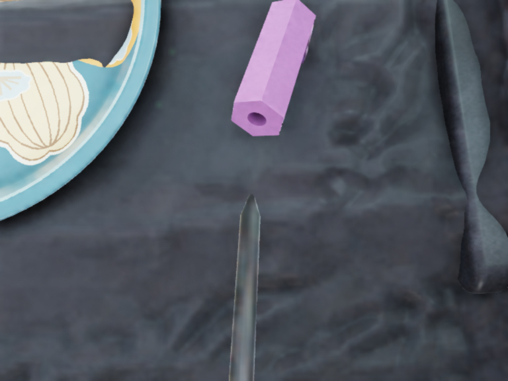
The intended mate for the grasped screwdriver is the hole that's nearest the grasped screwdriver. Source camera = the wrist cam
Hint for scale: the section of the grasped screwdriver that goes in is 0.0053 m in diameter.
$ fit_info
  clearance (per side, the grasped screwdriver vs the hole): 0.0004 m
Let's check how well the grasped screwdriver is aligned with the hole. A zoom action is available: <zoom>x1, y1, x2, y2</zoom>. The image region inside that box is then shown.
<zoom>160, 60, 370, 270</zoom>
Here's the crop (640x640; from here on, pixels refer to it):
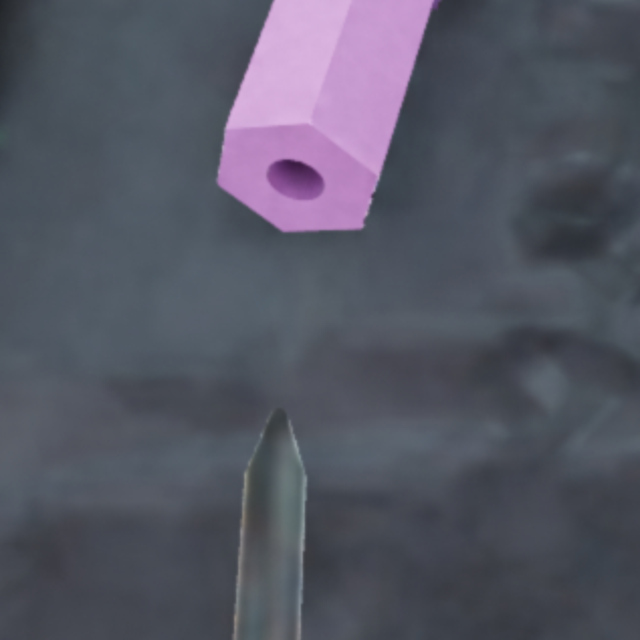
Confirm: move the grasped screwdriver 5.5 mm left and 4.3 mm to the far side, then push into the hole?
No. Swing the grasped screwdriver's back end 11° left and 9° to the far side, pivoting on its leading end. Then make that move, and push it straight in.
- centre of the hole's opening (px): [295, 180]
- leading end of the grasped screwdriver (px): [279, 412]
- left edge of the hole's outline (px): [266, 170]
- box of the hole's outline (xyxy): [266, 159, 324, 200]
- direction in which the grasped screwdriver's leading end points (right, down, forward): [0.04, -0.80, 0.61]
